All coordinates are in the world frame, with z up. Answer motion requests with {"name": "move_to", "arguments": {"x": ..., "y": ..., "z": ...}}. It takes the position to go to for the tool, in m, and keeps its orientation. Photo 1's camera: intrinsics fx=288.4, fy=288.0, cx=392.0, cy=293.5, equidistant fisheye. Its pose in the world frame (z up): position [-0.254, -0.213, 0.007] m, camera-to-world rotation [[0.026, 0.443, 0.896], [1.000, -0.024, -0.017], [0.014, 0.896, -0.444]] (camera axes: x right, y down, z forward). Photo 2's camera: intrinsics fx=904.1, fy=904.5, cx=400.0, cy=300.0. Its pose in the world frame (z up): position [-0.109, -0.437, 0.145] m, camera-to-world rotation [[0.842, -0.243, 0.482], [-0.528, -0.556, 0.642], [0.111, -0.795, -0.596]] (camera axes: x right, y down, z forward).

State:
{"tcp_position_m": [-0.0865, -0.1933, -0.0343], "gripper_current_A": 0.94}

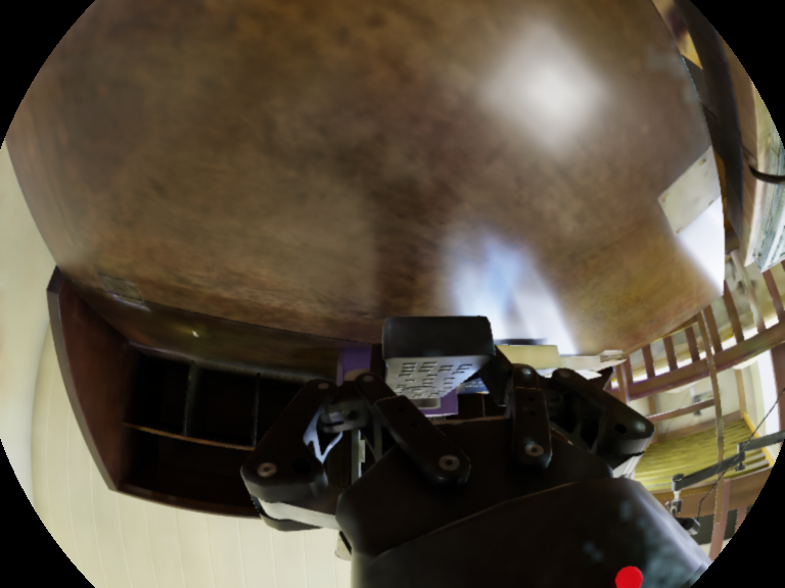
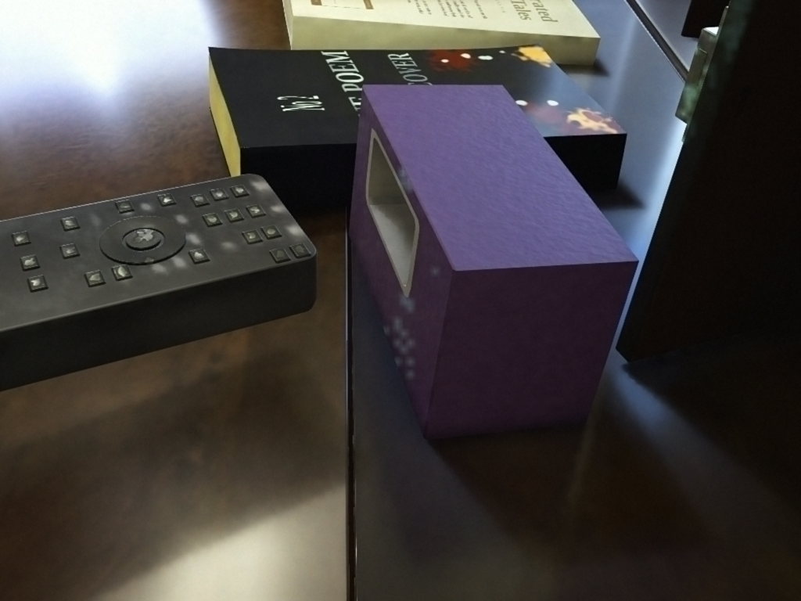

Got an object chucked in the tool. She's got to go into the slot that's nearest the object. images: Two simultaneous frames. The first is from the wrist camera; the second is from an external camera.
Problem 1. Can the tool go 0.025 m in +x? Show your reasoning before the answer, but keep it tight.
Now at [-0.0865, -0.1933, -0.0343]
Move by [0.0250, 0.0000, 0.0000]
x: -0.0865 + 0.0250 = -0.0615
y: -0.1933 + 0.0000 = -0.1933
z: -0.0343 + 0.0000 = -0.0343
So: {"name": "move_to", "arguments": {"x": -0.0615, "y": -0.1933, "z": -0.0343}}

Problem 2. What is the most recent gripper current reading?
0.94 A

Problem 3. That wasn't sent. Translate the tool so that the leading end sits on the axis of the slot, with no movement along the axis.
{"name": "move_to", "arguments": {"x": -0.0826, "y": -0.1814, "z": -0.0323}}
